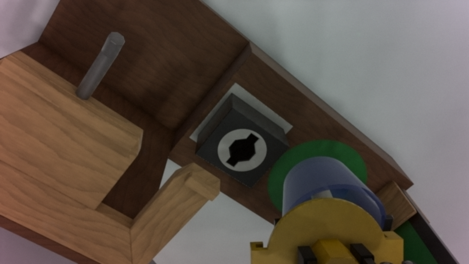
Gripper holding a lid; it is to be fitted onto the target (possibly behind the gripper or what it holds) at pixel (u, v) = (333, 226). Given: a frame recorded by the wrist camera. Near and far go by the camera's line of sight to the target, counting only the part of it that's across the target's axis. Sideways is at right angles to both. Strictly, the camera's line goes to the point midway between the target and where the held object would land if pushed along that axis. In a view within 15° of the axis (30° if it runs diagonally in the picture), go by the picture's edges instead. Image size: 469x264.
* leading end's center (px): (321, 250)
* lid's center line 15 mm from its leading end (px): (329, 261)
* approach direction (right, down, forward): [-0.02, -0.46, 0.89]
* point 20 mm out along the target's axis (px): (342, 250)
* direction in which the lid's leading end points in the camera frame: [-0.01, -0.08, 1.00]
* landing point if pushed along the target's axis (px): (314, 227)
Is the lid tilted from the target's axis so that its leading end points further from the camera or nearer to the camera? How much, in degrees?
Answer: further, 21°
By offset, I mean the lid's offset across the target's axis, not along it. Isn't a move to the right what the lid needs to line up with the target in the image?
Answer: Yes
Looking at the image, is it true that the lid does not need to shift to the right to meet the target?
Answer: No
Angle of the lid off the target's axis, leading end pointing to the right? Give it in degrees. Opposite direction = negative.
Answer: -8
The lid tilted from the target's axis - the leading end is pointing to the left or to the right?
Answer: left
